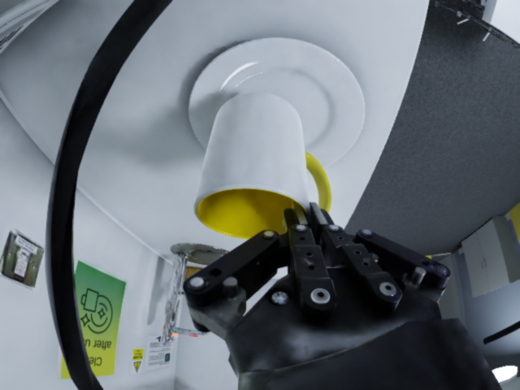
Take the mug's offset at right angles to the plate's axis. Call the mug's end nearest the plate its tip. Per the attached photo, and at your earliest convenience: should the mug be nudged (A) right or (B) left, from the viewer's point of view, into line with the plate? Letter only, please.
A
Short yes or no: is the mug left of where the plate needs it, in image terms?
Yes
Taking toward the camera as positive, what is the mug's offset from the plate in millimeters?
12.6 mm
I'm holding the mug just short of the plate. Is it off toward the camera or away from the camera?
It's off toward the camera.
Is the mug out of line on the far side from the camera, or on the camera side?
On the camera side, 12.6 mm.
